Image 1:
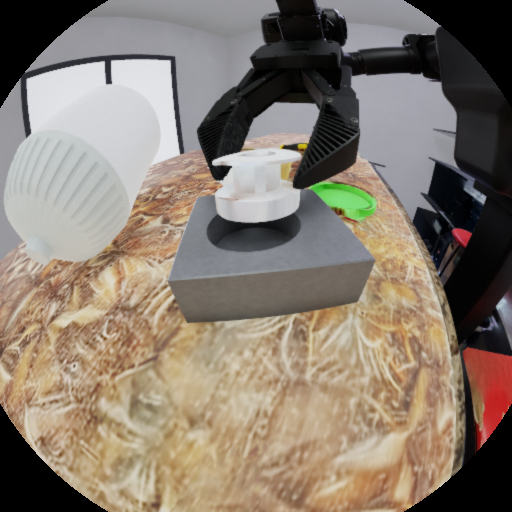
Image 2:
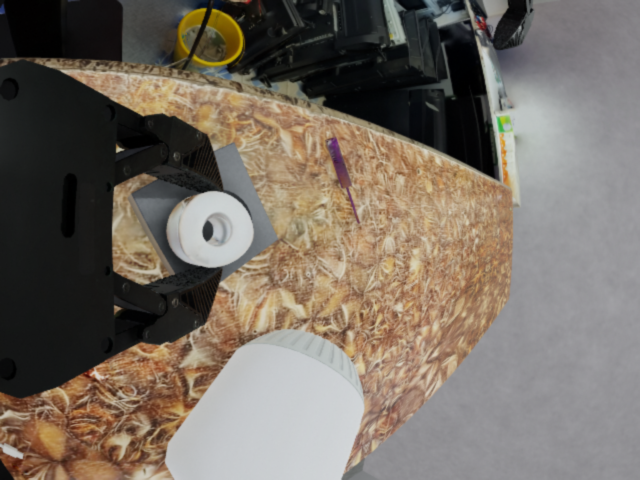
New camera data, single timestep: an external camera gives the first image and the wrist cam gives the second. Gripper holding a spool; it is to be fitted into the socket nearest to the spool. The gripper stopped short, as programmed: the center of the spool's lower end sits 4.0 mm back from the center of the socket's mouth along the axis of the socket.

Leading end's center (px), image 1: [256, 202]
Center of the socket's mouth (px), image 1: [252, 222]
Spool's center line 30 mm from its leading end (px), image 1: [254, 155]
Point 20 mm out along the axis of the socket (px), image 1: [250, 188]
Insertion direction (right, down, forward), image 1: [0.03, 0.79, 0.61]
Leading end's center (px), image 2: [201, 231]
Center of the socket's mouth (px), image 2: [222, 223]
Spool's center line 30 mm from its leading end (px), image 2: [217, 231]
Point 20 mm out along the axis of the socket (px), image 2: [233, 223]
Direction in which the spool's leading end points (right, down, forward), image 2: [-0.68, -0.03, 0.73]
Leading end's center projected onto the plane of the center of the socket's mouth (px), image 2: [200, 231]
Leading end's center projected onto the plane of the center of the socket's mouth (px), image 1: [256, 208]

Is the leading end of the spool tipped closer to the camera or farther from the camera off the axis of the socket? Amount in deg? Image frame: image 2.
0°

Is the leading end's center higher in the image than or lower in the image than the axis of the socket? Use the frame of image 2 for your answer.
Lower

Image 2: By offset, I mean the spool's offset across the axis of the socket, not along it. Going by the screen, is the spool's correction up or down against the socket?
The correction is up on the screen.

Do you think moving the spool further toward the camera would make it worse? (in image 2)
Yes

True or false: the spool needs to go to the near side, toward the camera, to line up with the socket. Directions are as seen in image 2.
False

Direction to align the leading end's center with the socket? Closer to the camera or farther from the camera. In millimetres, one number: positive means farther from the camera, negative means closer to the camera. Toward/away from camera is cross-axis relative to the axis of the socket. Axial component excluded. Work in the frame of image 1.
-19.3

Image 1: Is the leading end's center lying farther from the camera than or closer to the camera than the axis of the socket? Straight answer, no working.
Farther
